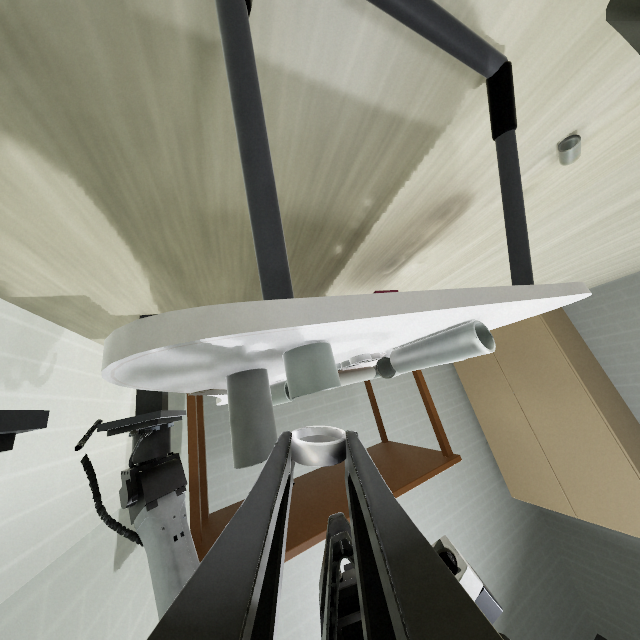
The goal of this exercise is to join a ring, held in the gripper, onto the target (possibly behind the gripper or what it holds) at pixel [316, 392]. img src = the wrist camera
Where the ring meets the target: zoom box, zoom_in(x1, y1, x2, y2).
zoom_in(250, 360, 360, 470)
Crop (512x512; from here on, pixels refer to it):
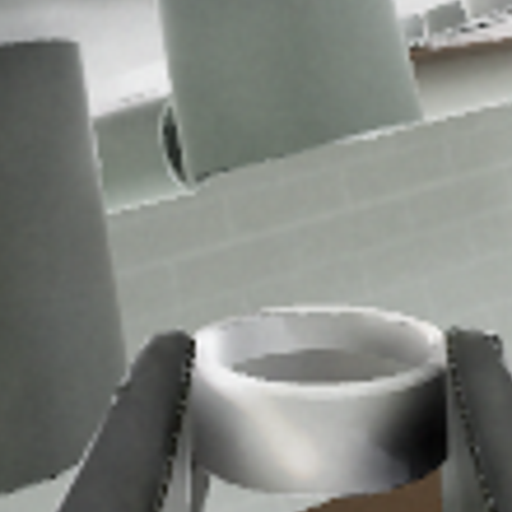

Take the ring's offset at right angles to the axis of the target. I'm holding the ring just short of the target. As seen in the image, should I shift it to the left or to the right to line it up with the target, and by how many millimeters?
To the right, 2.9 mm

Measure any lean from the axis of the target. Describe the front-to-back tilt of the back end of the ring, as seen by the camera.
Leaning away from the camera

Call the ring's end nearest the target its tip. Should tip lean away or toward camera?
away

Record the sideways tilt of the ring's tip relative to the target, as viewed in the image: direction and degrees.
Right, 13°

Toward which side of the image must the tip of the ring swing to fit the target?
Left
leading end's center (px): (319, 343)
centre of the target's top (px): (307, 151)
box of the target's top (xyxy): [186, 121, 426, 181]
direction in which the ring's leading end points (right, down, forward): [0.00, -0.98, 0.22]
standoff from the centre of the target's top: 17.4 mm
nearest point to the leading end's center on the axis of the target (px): (346, 328)
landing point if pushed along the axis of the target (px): (281, 158)
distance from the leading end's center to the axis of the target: 4.4 mm
